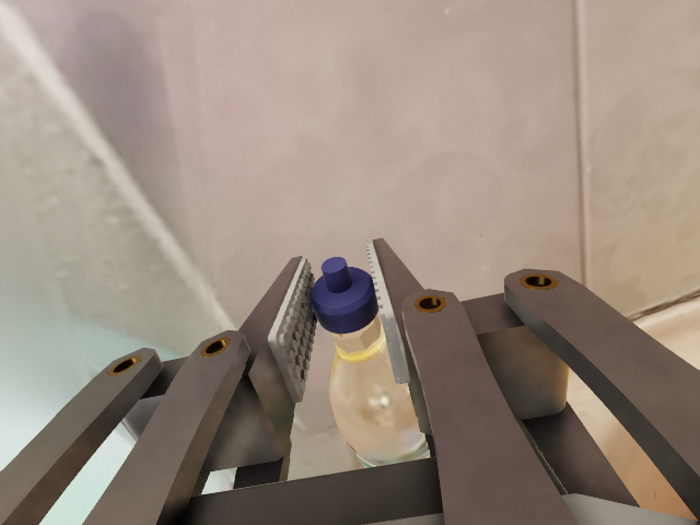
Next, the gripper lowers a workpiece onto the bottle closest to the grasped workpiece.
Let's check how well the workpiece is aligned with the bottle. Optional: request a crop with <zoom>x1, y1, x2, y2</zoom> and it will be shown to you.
<zoom>280, 230, 410, 360</zoom>
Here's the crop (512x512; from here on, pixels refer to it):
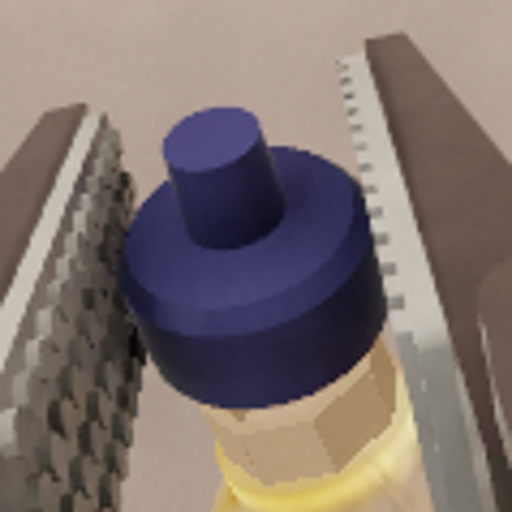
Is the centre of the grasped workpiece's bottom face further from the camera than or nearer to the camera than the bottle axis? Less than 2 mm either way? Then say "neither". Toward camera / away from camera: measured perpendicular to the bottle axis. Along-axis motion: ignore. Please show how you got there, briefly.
Bottom at (266, 307), bottle at (287, 363)
Gap along the axis ≈ 6.8 mm
Pushed straight on, it lands at (292, 359)
Its miss has a component of 1.9 px further from the camera
Scale that way ≈ 5.6 px/mm
Offset = 1.9 / 5.6 = 0.3 mm
Answer: neither
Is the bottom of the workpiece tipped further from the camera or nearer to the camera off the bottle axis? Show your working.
If it were straight, the workpiece would be seen about 59° from end-on
It's seen about 45° from end-on
Its upper end leans 59 - 45 = 14° nearer to the camera, so its bottom points further from the camera
Answer: further
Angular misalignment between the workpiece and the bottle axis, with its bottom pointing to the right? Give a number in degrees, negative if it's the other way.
-6
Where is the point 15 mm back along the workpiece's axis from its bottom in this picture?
(230, 196)
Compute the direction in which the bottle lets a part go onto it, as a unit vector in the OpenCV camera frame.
[0.38, 0.84, 0.39]
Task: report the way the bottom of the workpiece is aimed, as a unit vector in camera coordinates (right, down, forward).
[0.22, 0.78, 0.59]
